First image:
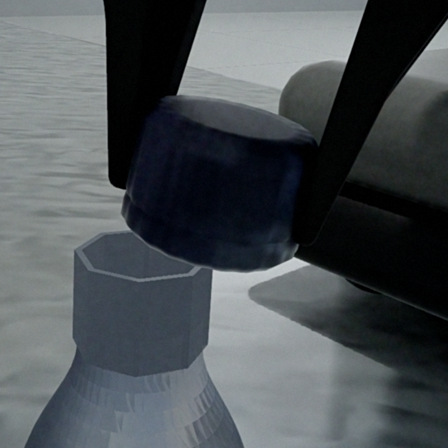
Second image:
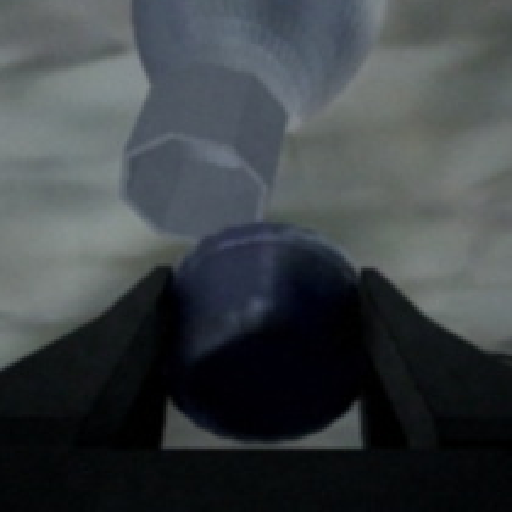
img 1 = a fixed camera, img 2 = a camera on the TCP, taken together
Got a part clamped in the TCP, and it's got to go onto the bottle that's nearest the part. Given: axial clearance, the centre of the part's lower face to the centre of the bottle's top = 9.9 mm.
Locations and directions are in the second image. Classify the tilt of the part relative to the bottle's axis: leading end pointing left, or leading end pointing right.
left
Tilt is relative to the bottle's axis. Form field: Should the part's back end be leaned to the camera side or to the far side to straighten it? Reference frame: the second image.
The back end should be leaned 3° to the far side.
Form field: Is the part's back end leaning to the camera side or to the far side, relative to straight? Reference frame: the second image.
The back end leans 3° to the camera side.
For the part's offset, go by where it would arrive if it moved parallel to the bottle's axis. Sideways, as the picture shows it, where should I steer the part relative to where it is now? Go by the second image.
Further left
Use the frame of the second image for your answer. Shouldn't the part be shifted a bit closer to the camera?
Yes
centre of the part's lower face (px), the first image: (207, 236)
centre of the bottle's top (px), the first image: (144, 253)
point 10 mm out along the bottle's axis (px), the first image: (145, 208)
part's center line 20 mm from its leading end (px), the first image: (230, 138)
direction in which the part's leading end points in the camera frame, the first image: [-0.22, 0.94, 0.25]
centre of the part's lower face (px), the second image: (267, 281)
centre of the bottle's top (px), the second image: (193, 192)
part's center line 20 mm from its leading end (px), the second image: (264, 370)
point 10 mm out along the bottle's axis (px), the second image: (179, 231)
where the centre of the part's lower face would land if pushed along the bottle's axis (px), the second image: (276, 241)
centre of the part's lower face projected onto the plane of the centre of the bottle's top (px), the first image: (204, 283)
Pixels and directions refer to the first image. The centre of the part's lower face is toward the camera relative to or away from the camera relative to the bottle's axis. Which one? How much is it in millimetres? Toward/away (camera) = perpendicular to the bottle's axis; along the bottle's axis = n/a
toward, 14.1 mm
